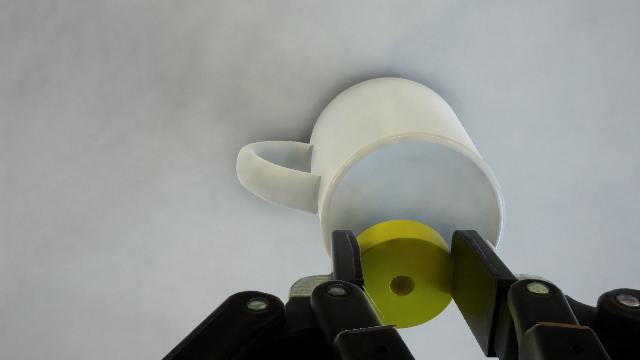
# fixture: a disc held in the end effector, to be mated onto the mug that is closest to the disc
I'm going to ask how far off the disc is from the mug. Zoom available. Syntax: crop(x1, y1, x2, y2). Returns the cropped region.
crop(220, 60, 520, 360)
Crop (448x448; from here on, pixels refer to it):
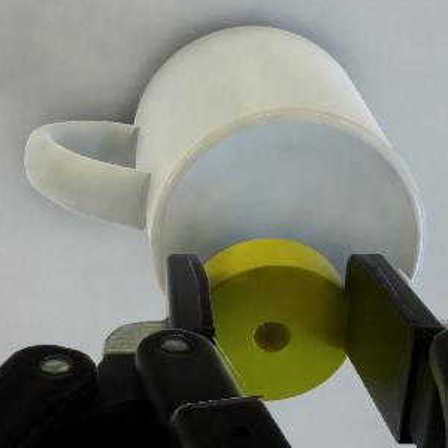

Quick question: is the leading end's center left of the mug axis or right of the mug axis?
Left

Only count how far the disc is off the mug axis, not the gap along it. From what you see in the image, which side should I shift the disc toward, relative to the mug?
The right

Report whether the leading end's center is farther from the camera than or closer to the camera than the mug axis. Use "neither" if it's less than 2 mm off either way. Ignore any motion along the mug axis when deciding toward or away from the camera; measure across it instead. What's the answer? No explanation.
Farther

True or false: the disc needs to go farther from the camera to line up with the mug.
False

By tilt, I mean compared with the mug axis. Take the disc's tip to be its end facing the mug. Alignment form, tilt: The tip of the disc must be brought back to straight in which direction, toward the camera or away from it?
The tip must be brought back 11° away from the camera.

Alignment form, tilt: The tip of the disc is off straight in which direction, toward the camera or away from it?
The tip is off straight by 11° toward the camera.
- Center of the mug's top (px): (287,243)
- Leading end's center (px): (263,306)
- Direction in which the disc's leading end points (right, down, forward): [-0.03, -0.45, 0.89]
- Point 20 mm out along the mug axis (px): (300,276)
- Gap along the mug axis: 10 mm
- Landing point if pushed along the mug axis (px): (259,289)
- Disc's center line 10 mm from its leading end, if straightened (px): (268,326)
